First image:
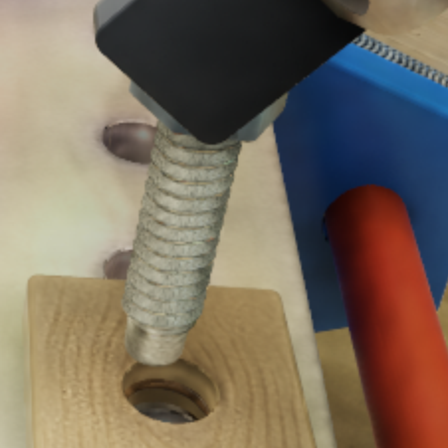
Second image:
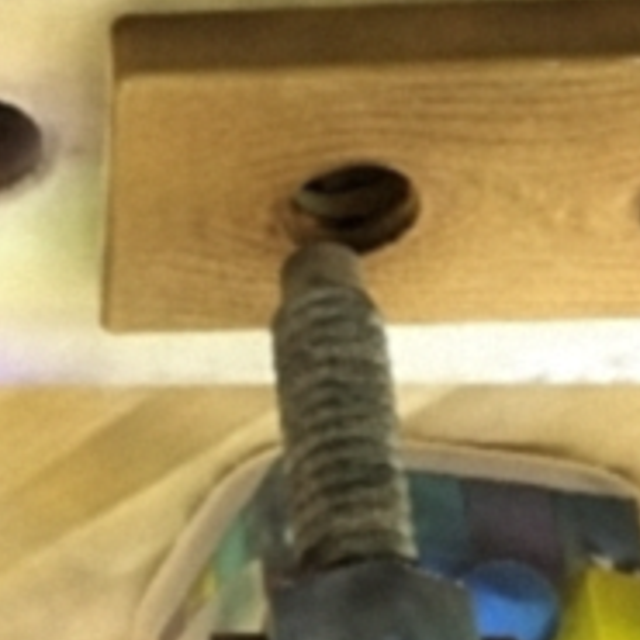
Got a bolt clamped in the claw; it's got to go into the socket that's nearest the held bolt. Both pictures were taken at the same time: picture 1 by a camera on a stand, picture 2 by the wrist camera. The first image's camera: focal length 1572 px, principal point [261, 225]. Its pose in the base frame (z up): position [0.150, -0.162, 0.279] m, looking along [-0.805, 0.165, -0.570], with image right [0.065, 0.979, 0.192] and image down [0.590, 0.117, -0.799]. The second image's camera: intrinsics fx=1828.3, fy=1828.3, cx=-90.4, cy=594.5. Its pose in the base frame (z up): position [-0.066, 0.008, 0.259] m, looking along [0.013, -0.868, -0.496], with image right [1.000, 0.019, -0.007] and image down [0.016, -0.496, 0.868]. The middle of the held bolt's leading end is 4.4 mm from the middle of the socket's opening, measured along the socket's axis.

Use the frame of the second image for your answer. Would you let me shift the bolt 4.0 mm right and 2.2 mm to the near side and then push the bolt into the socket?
Yes. It's already straight, so go ahead.
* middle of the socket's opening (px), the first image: [170, 389]
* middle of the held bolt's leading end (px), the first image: [152, 349]
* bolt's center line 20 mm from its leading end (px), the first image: [176, 237]
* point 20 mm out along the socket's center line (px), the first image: [194, 280]
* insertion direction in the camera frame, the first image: [-0.19, 0.80, 0.57]
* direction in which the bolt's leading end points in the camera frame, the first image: [-0.20, 0.81, 0.55]
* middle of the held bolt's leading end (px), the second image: [319, 266]
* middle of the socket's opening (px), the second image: [352, 213]
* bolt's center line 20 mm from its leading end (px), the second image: [338, 423]
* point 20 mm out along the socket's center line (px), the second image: [375, 369]
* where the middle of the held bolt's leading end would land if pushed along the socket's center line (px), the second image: [315, 233]
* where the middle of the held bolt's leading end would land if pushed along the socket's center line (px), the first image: [147, 372]

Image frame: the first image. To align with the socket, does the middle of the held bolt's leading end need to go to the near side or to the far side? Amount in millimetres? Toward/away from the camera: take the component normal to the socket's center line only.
2.6 mm to the near side

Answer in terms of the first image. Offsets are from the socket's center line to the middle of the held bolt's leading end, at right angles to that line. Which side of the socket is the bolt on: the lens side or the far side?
the far side
